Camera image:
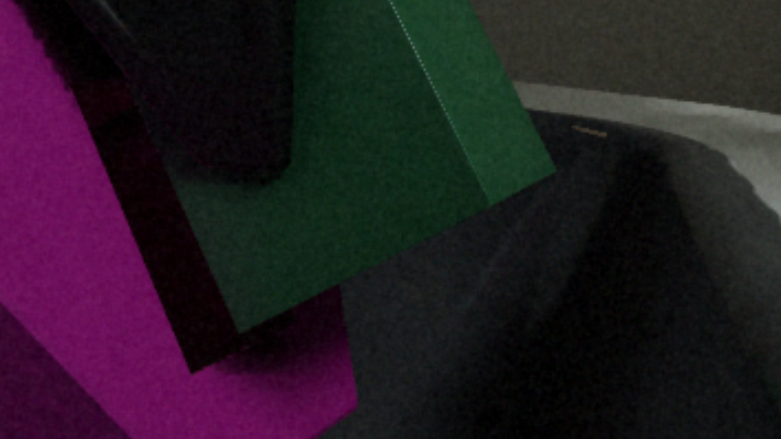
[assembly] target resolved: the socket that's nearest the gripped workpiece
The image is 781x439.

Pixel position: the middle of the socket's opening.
(189, 208)
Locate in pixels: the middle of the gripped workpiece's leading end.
(229, 171)
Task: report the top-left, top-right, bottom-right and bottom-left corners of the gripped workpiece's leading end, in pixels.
(109, 46), (221, 38), (336, 283), (238, 334)
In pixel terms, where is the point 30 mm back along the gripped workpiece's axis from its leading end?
(414, 66)
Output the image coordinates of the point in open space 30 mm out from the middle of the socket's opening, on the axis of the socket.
(370, 108)
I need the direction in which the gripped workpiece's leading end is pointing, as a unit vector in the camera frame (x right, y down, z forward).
[-0.81, 0.49, 0.32]
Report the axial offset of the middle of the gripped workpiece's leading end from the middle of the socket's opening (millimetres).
8.0 mm
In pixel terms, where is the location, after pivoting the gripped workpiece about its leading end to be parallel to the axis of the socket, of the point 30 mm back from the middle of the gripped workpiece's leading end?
(415, 67)
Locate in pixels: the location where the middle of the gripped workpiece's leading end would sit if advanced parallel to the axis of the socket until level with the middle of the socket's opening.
(182, 197)
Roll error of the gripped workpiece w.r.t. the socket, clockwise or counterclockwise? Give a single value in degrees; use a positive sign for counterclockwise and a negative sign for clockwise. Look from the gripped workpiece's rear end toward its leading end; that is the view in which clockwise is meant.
1
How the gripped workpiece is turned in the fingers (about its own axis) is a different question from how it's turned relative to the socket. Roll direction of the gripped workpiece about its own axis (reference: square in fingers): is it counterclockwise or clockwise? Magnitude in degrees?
0°
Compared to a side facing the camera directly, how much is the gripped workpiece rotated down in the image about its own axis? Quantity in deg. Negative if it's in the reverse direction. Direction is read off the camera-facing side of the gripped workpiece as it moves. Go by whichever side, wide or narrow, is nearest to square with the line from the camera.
-8
